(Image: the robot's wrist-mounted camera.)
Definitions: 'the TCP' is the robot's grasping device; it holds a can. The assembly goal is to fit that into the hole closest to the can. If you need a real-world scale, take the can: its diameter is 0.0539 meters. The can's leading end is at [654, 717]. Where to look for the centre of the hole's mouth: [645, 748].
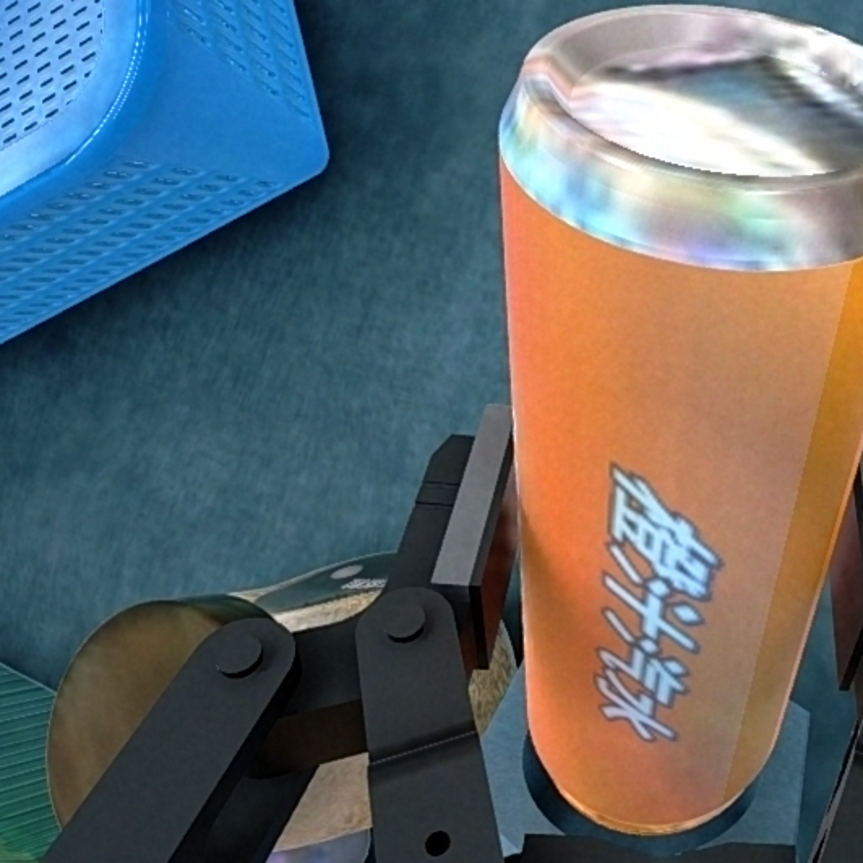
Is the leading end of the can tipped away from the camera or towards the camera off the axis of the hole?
away
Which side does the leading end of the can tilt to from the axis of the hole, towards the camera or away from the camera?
away
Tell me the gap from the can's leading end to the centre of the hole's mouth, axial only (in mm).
13
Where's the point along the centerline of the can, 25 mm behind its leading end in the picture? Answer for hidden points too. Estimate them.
[661, 655]
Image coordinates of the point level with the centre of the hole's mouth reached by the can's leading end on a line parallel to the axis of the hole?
[649, 762]
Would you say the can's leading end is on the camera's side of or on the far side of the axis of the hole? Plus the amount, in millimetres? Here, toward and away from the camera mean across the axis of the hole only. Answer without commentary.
4 mm to the camera's side
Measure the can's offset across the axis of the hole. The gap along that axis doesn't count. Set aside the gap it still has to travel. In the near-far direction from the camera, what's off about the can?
It's too near the camera.
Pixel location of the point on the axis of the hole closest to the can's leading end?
[650, 704]
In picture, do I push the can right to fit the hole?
No
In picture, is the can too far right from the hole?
Yes
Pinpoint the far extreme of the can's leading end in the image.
[665, 619]
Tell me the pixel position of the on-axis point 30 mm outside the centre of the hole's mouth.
[656, 646]
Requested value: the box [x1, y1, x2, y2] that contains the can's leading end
[538, 619, 766, 835]
